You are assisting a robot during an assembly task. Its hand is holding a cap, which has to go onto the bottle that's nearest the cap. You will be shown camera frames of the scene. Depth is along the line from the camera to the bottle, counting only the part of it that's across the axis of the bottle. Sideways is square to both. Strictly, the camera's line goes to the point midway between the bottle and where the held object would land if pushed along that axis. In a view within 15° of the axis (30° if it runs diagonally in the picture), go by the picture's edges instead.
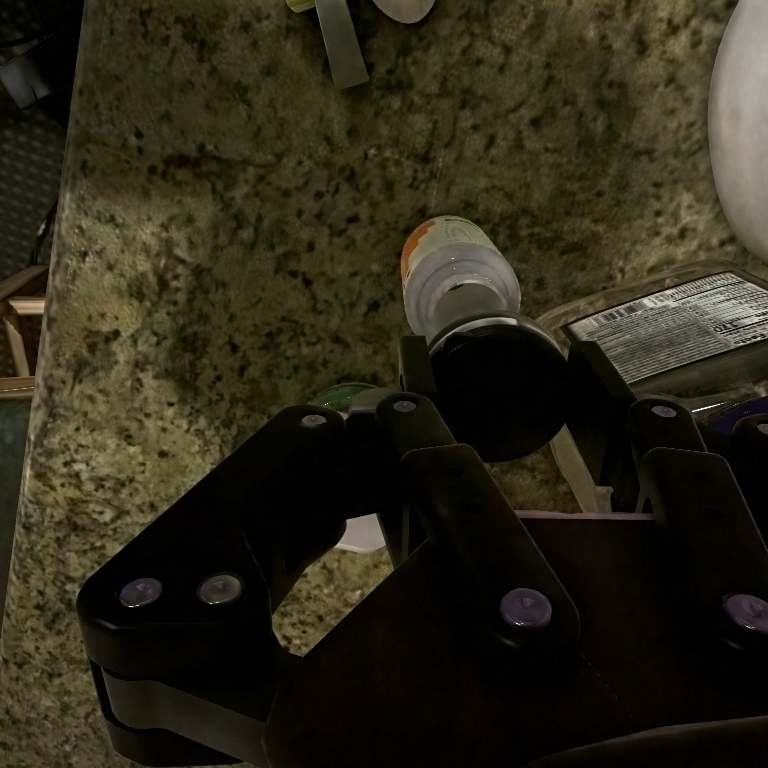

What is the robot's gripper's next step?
Tilt the cap's rear end 3° right and 4° to the near side, pivoting on its leading end. Shift the cap 9.3 mm to the far side. Then push it straight on.
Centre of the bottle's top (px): (469, 318)
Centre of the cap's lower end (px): (489, 376)
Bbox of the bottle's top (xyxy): [429, 279, 509, 356]
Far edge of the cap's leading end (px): (512, 433)
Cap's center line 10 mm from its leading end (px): (494, 394)
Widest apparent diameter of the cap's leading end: 146 px
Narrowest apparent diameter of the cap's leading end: 126 px
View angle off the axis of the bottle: 19°
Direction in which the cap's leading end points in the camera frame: [0.02, -0.47, 0.88]
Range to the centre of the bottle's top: 25.2 cm
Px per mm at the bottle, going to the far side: 2.4
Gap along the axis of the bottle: 78.0 mm
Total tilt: 5°
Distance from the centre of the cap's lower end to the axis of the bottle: 9.3 mm
